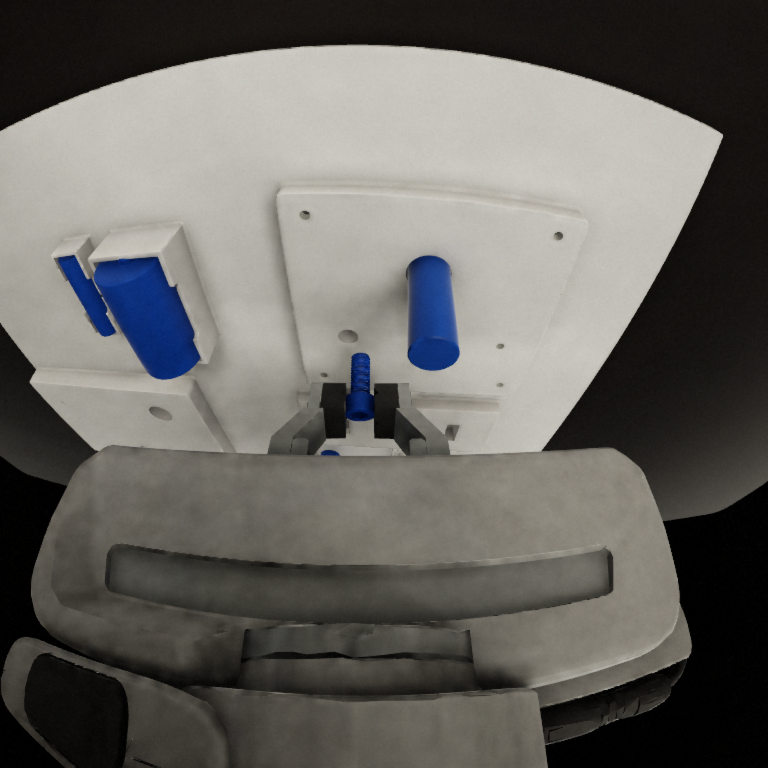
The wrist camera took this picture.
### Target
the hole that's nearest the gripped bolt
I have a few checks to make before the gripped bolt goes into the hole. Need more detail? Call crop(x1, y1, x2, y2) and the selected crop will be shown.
crop(300, 300, 410, 410)
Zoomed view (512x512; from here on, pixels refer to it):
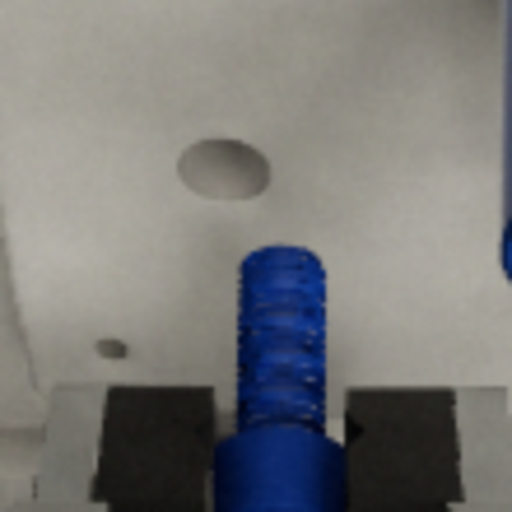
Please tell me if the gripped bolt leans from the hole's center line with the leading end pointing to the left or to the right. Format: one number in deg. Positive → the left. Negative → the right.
5
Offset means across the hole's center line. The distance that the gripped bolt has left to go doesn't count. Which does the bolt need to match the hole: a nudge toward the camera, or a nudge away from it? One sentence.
It needs a nudge toward the camera.
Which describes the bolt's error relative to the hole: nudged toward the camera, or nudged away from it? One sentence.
It's nudged away from the camera.
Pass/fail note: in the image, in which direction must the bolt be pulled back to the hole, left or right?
Left
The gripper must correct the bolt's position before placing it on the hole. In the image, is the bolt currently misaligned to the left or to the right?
To the right
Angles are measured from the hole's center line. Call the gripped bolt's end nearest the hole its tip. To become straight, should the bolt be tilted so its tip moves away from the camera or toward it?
It should be tilted so its tip moves away from the camera.
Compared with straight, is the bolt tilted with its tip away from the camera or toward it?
It's tilted with its tip toward the camera.
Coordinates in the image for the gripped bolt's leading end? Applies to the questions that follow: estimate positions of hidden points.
[282, 268]
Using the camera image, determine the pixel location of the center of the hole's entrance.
[223, 172]
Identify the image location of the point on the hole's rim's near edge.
[227, 140]
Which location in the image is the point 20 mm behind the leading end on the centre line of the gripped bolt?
[280, 457]
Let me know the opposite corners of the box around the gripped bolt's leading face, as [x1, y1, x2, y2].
[239, 244, 326, 290]
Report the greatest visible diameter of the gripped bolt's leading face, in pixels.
87 px
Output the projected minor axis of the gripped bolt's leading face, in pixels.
46 px
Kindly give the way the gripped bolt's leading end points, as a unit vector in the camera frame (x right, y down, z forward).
[-0.02, -0.88, 0.47]
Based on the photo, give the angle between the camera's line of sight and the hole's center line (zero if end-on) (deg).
47°
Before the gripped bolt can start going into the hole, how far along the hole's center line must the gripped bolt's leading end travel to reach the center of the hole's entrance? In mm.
7.9 mm
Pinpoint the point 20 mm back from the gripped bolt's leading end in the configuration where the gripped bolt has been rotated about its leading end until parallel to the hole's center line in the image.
[264, 440]
